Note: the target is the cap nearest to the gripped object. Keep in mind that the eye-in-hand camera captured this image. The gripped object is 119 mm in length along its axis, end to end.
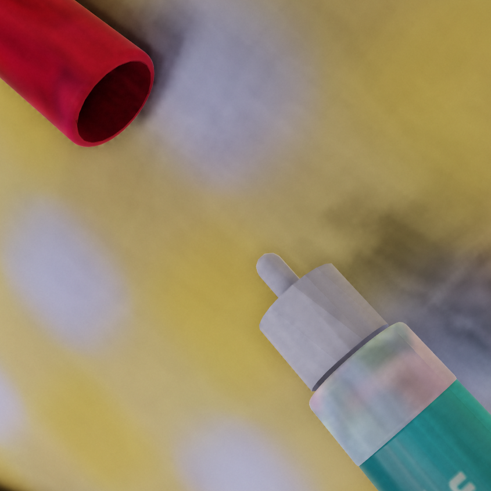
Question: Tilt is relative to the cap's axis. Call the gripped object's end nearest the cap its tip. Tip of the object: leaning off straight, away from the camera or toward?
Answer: Away
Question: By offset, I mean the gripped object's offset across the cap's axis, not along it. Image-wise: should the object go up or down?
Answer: Up
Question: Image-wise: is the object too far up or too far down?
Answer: Too far down
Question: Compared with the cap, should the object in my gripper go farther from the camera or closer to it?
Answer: It should go farther from the camera.
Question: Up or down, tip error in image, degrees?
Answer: Up 9°
